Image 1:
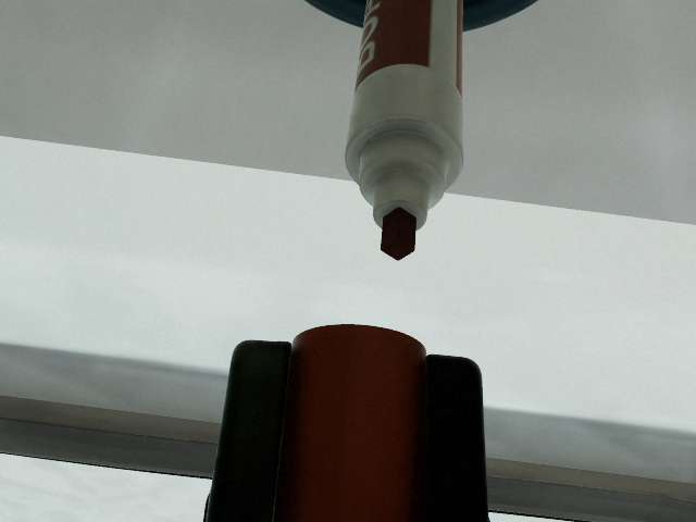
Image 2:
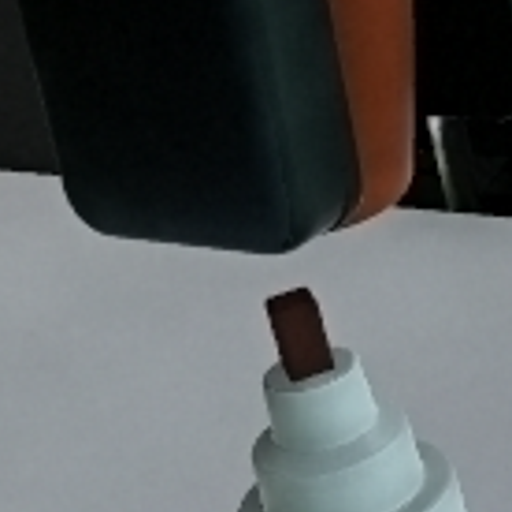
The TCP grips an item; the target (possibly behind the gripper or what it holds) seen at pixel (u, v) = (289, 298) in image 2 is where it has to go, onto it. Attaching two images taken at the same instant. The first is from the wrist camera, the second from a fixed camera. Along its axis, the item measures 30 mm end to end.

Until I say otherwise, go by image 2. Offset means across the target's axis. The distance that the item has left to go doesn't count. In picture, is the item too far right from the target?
Yes

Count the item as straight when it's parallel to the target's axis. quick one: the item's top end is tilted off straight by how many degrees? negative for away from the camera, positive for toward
+8°

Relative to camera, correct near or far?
Far

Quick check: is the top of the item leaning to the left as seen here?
No.

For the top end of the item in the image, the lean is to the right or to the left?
right
